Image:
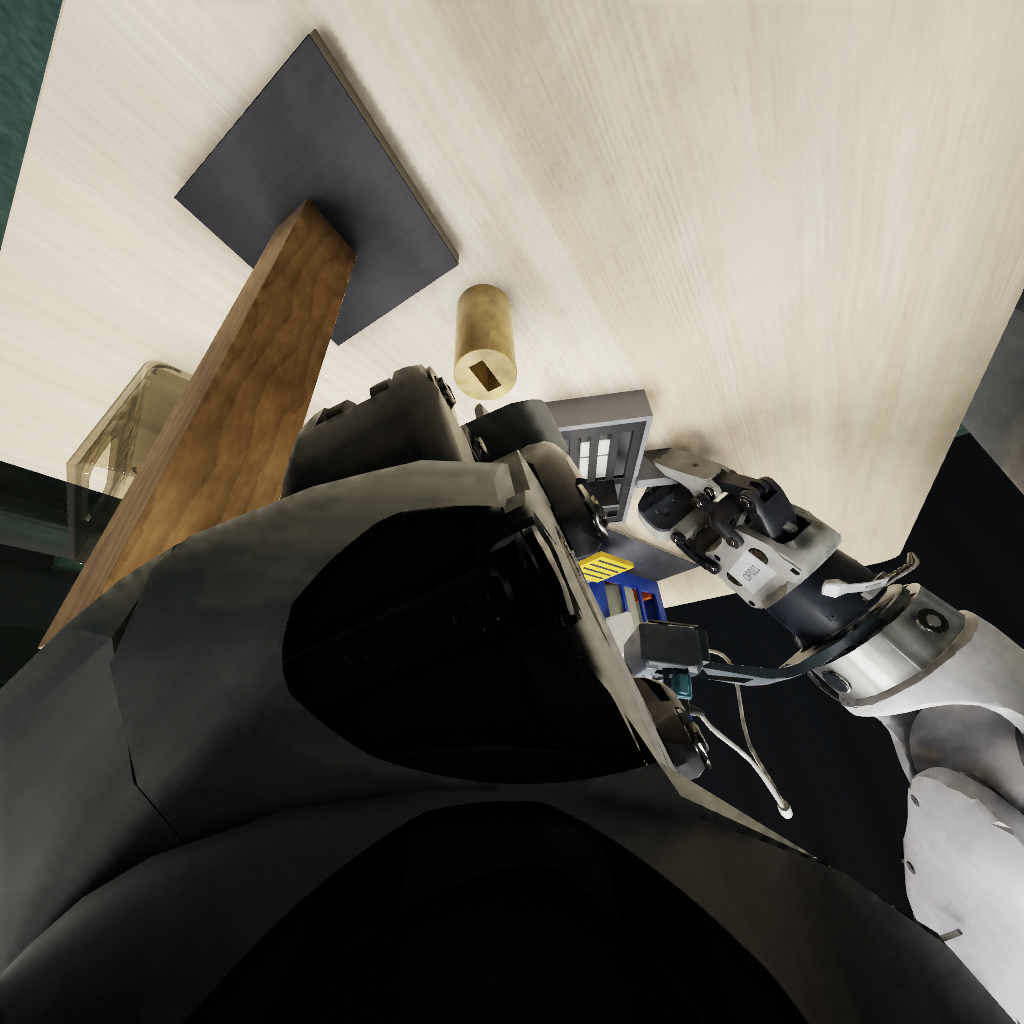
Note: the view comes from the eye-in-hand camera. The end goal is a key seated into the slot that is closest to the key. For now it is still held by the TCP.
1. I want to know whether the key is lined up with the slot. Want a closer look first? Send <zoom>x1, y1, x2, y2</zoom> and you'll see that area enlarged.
<zoom>450, 330, 550, 430</zoom>
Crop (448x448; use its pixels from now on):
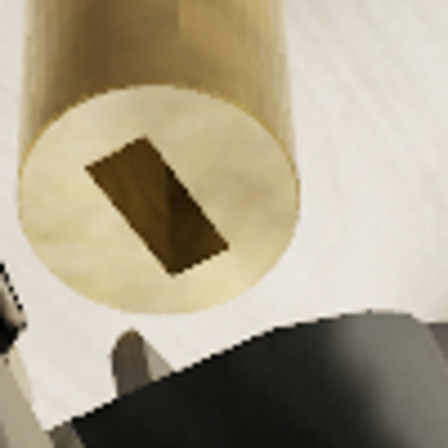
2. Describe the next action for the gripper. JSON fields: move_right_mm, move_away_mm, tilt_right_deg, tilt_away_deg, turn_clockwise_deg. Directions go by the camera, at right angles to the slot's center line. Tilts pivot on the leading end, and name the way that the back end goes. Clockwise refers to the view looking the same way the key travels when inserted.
{"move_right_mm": 1.0, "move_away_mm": -4.1, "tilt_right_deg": -9, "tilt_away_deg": -2, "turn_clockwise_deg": 0}
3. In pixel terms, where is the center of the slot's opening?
(159, 209)
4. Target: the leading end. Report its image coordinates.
(152, 356)
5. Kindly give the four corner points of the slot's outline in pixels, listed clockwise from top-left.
(82, 167), (145, 134), (231, 248), (171, 277)
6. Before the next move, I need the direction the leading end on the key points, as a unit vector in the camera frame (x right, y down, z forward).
[-0.20, -0.86, 0.47]
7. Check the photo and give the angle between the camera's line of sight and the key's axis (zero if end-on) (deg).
47
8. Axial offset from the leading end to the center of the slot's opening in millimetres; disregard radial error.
17.0 mm
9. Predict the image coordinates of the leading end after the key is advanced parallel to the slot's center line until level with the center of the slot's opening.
(150, 240)
